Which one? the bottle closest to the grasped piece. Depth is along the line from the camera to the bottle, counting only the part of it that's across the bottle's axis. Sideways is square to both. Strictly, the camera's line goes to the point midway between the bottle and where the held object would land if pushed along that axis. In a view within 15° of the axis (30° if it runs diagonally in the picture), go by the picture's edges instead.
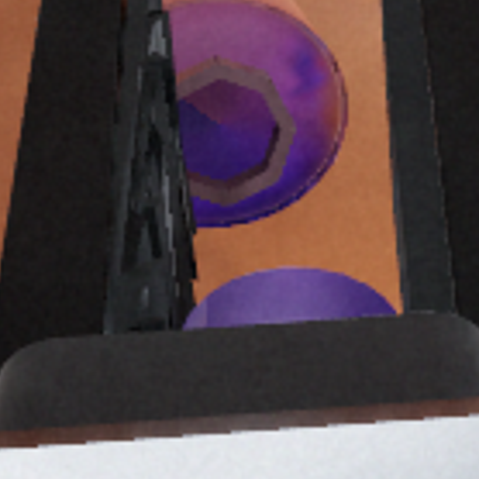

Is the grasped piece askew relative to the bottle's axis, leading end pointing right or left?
Right
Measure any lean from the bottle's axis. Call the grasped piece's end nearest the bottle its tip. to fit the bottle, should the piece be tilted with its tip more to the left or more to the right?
left
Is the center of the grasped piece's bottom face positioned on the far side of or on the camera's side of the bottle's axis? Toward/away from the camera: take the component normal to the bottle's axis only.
Far side
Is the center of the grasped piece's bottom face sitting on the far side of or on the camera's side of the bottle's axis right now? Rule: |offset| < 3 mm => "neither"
Far side
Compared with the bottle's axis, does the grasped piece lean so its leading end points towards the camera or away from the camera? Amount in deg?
22 degrees towards
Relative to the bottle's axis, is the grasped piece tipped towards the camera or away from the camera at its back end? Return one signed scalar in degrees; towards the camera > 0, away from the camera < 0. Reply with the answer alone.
-22
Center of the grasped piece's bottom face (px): (292, 337)
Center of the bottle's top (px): (223, 135)
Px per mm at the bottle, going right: 10.8
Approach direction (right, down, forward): [-0.14, -0.20, 0.97]
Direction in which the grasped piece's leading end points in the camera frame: [-0.04, -0.59, 0.80]
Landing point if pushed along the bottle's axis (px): (246, 217)
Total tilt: 25 degrees
